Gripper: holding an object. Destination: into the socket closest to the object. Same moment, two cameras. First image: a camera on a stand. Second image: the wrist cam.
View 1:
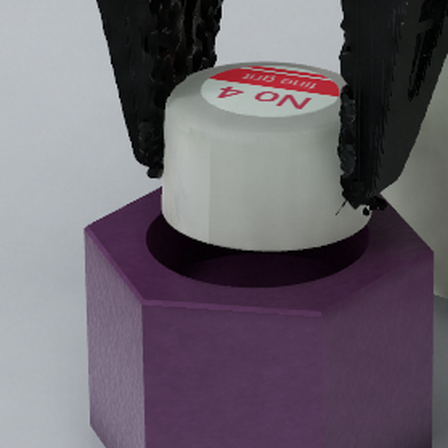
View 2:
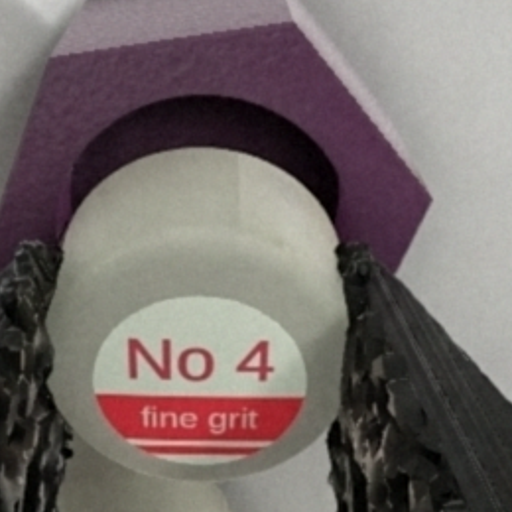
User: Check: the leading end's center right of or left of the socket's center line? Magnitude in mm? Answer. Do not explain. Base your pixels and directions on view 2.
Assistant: 0 mm

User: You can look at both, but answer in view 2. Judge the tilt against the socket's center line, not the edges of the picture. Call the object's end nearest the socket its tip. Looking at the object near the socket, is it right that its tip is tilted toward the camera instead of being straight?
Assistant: Yes

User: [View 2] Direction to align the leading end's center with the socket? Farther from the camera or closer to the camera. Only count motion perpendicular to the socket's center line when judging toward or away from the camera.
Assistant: Closer

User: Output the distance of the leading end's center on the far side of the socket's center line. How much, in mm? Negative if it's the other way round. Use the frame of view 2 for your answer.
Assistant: 3
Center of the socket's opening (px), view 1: [257, 236]
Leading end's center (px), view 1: [266, 210]
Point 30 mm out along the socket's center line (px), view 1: [255, 46]
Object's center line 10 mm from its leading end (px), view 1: [267, 146]
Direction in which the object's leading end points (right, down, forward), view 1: [-0.03, 0.92, 0.40]
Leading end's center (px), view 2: [201, 274]
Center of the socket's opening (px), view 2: [203, 236]
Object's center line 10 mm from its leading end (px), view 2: [199, 326]
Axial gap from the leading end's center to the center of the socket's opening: 3 mm
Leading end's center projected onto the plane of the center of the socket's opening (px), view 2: [201, 264]
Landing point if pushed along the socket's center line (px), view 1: [266, 226]
